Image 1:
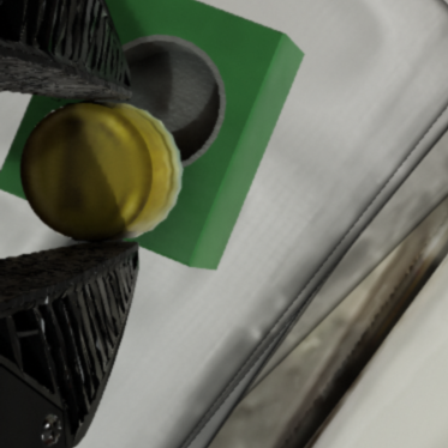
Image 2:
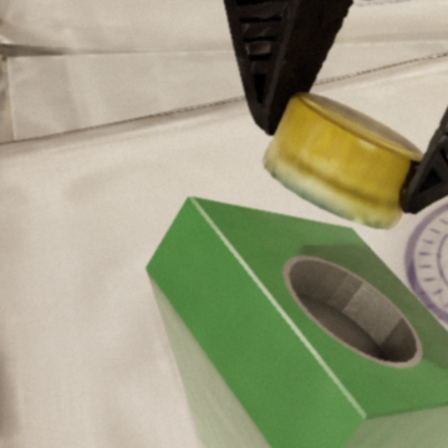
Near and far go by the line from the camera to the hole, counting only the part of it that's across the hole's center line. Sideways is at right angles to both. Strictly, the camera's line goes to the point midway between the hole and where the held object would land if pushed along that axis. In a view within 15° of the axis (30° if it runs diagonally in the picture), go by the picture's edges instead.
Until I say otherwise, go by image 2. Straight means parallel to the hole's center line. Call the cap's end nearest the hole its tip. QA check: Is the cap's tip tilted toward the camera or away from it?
The tip is tilted 2° toward the camera.

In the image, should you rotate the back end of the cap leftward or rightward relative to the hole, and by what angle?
Rightward, 8°

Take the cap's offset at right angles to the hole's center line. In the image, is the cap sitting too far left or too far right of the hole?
Left

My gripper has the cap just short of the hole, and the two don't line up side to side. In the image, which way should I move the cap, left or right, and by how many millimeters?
Right, 16.4 mm

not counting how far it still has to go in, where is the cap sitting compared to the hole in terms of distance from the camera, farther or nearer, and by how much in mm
farther, 5.7 mm

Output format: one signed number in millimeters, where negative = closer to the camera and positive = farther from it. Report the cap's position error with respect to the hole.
5.7

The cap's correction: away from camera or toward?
Toward the camera.
